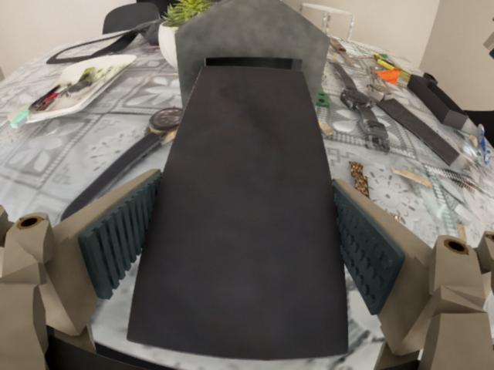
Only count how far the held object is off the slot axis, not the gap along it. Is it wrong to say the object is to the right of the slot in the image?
Yes

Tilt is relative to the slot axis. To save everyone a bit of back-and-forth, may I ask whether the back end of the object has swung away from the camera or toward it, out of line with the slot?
Away

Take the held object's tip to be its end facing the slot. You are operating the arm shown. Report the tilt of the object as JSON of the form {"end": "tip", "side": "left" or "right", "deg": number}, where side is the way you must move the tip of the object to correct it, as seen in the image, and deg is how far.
{"end": "tip", "side": "left", "deg": 11.6}

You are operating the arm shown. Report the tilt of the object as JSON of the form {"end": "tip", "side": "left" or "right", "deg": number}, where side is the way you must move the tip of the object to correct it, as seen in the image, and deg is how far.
{"end": "tip", "side": "left", "deg": 11.6}

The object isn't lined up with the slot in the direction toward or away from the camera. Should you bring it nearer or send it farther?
Nearer

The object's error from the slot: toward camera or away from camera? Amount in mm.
Away from camera, 1.8 mm.
